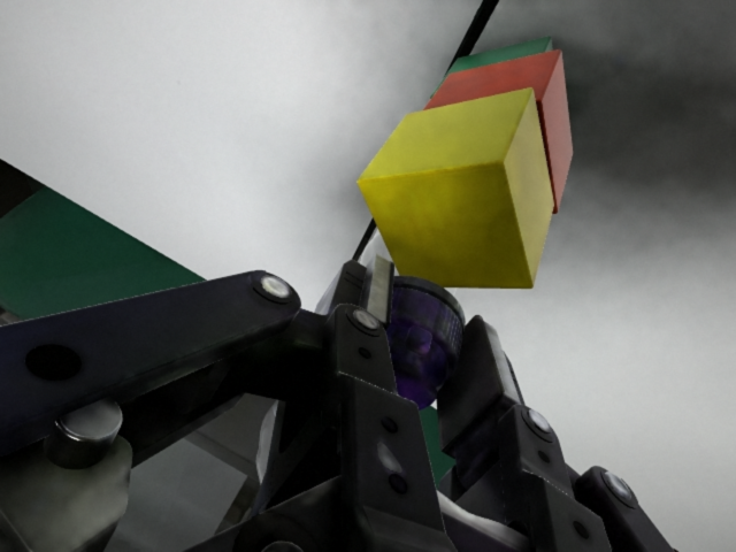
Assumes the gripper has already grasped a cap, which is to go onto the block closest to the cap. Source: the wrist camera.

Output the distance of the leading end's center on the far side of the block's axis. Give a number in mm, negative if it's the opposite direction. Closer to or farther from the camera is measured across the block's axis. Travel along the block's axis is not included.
6.1
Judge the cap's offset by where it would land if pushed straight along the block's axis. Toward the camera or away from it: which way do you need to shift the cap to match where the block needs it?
Toward
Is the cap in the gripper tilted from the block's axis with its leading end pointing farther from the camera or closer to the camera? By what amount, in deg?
Farther, 7 degrees
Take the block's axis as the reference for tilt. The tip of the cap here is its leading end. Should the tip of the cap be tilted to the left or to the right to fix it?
The tip should be tilted to the right.
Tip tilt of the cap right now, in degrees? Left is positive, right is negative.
+6°
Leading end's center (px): (412, 314)
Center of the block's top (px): (444, 236)
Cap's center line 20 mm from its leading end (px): (397, 366)
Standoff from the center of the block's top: 30.7 mm
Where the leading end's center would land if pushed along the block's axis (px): (442, 249)
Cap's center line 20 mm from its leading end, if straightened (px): (387, 367)
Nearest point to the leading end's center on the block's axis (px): (413, 301)
